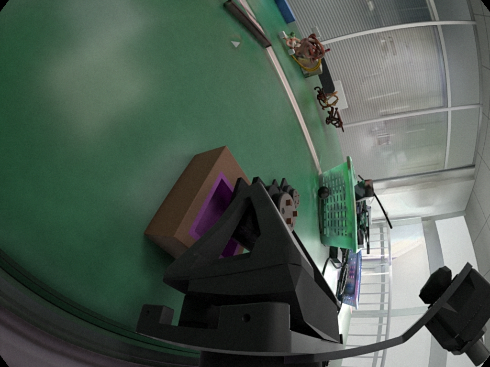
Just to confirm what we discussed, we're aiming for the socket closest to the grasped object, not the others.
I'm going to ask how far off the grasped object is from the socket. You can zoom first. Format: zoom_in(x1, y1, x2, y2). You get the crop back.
zoom_in(160, 110, 350, 300)
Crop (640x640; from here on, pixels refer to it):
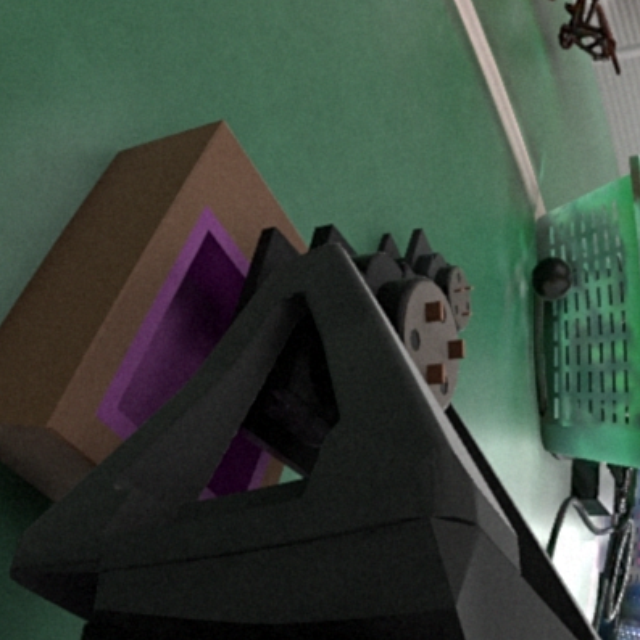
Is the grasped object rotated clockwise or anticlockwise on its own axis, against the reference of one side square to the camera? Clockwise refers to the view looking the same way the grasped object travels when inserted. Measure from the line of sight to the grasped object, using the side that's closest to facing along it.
clockwise
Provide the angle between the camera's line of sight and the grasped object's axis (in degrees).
54 deg
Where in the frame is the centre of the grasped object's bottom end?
(287, 360)
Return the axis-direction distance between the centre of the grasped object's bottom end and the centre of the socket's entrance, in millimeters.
9.4 mm
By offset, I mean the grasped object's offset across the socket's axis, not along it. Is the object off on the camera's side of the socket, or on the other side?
the other side
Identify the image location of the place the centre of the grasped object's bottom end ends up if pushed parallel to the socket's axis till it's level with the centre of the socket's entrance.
(253, 361)
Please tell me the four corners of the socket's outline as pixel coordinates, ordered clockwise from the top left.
(208, 229), (299, 349), (238, 514), (116, 408)
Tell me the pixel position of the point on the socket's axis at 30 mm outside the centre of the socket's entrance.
(344, 370)
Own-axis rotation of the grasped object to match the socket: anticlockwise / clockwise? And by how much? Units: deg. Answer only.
clockwise, 6 deg
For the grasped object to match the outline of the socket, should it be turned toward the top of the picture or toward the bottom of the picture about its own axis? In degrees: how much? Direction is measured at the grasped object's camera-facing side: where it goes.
up, 6 deg
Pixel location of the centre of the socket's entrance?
(222, 374)
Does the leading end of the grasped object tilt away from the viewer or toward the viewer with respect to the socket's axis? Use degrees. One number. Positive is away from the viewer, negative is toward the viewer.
3
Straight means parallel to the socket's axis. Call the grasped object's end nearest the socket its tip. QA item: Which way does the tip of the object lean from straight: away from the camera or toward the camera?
The tip leans 3° away from the camera.
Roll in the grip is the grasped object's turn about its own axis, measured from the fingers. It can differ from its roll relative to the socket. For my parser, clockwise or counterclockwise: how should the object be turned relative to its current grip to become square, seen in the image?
clockwise
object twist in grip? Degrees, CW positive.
-6°
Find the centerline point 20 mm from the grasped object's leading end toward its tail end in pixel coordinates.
(365, 353)
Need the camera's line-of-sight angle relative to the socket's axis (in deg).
51 deg
